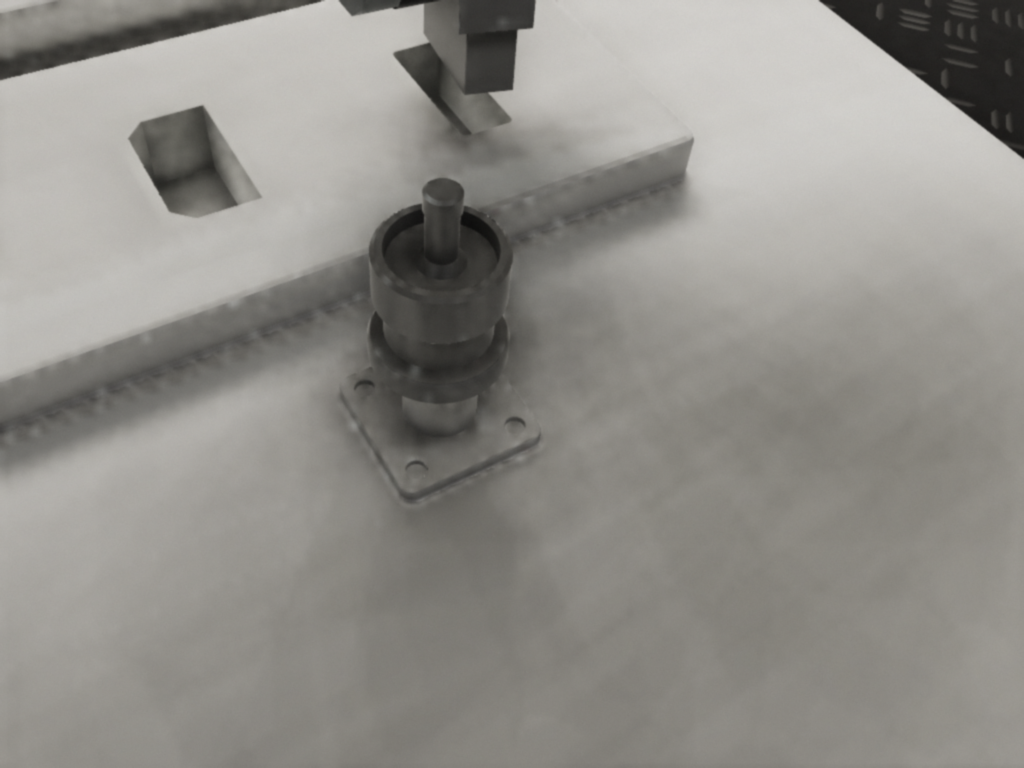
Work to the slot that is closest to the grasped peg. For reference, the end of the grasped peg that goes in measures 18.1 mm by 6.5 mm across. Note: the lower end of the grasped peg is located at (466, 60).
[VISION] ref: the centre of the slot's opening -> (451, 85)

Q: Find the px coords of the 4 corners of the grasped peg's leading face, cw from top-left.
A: (423, 32), (468, 29), (513, 89), (464, 95)
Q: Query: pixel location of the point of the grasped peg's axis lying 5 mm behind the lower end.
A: (468, 23)
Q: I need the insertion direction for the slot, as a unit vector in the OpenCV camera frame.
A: [-0.08, 0.61, 0.79]
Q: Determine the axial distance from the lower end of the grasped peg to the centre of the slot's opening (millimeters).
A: 6.9 mm
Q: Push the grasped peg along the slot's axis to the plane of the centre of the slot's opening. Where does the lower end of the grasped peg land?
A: (464, 104)
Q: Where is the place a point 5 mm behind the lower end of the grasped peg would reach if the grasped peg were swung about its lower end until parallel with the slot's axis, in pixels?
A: (468, 26)
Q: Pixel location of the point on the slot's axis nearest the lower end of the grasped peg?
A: (452, 41)
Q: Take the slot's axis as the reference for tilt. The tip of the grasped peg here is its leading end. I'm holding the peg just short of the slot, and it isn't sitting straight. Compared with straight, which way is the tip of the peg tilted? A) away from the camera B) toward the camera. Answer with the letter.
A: B
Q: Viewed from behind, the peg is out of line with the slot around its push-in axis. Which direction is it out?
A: Clockwise
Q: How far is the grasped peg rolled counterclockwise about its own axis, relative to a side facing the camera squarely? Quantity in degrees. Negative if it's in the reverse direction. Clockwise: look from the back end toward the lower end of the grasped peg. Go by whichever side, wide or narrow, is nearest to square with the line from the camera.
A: 19
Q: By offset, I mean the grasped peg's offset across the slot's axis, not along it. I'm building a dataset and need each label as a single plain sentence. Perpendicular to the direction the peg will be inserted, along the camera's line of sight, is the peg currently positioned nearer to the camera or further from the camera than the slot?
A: It is positioned nearer to the camera.
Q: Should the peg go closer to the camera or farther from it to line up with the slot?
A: Farther
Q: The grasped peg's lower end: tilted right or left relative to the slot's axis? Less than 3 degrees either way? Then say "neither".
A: neither
